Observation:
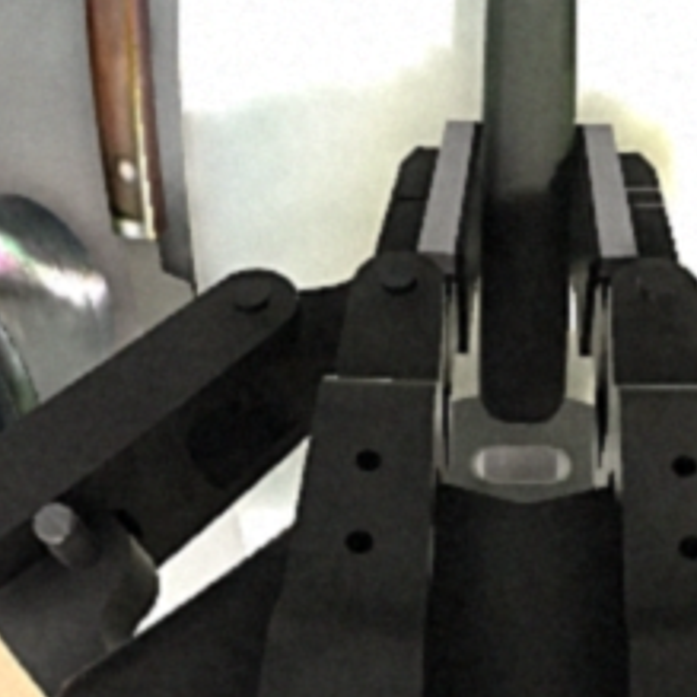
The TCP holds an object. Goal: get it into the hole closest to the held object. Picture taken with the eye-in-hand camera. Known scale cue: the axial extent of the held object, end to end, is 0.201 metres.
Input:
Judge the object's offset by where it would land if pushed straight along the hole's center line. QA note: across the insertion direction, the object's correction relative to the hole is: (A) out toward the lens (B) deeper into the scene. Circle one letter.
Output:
B
